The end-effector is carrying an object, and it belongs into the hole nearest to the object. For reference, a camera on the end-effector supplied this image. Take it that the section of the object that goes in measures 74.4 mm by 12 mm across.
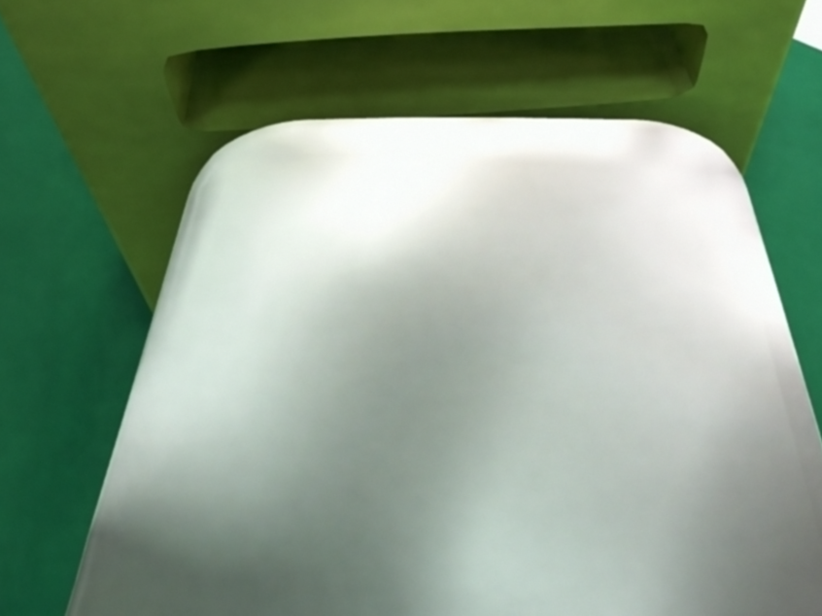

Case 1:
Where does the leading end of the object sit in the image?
(471, 139)
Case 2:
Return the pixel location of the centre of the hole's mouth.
(446, 75)
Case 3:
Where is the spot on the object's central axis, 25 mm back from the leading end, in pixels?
(473, 282)
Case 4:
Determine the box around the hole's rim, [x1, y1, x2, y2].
[163, 23, 706, 130]
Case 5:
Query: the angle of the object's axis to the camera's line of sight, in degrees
46
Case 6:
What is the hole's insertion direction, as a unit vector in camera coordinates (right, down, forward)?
[-0.14, -0.73, 0.67]
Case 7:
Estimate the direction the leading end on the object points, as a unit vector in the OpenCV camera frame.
[-0.05, -0.73, 0.69]
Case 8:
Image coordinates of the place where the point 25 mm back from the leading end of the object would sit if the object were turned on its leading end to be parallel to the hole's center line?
(492, 281)
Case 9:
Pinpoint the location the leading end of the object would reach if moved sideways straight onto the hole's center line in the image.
(452, 116)
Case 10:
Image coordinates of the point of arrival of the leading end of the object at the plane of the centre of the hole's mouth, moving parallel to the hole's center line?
(465, 98)
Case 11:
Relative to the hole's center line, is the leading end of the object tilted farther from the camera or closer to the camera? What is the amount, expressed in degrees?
1° farther
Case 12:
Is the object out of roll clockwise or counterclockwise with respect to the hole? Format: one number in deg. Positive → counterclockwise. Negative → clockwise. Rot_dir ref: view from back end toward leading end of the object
0
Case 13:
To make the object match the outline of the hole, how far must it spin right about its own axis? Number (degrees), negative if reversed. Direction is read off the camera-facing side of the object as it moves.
0
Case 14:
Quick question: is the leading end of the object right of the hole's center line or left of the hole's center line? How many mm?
2 mm right
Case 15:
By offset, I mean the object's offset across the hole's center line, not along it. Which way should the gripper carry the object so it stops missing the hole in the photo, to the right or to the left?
It should carry it to the left.
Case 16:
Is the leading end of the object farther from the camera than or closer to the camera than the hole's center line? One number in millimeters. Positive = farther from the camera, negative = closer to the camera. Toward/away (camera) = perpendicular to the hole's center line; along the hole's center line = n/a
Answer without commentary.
+5
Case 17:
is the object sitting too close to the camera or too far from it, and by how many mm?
too far from the camera, 5 mm
